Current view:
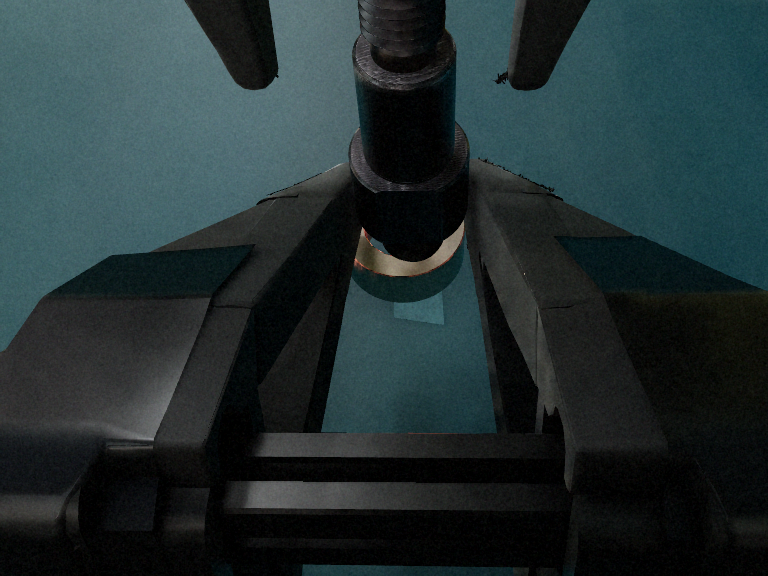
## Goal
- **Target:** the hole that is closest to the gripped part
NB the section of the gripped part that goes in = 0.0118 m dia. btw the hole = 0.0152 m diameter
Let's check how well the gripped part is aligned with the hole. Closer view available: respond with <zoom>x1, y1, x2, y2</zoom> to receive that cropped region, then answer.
<zoom>240, 90, 550, 400</zoom>
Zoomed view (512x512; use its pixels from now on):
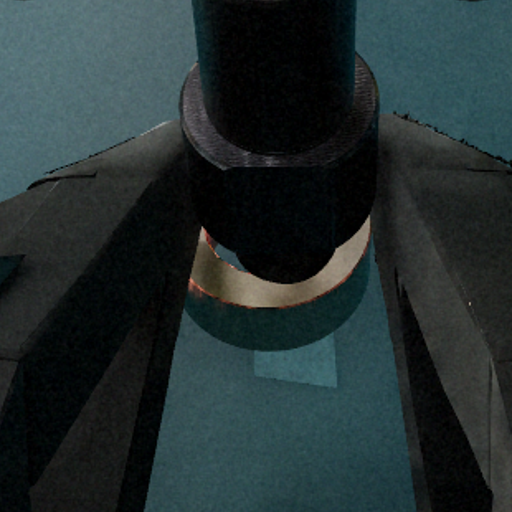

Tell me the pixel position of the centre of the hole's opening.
(268, 221)

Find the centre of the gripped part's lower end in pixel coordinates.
(284, 247)

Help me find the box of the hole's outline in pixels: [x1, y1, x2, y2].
[204, 169, 331, 274]

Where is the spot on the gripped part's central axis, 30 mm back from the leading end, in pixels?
(275, 74)

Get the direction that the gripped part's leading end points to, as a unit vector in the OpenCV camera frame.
[0.05, 0.51, 0.86]

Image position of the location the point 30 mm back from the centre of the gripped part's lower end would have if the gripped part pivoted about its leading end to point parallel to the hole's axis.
(276, 76)

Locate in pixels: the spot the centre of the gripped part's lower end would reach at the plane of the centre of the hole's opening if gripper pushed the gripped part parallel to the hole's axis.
(285, 271)

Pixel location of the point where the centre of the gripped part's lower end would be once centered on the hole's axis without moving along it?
(266, 195)

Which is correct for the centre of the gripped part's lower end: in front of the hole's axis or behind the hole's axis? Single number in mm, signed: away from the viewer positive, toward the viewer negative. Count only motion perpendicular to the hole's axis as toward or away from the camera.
-7.4
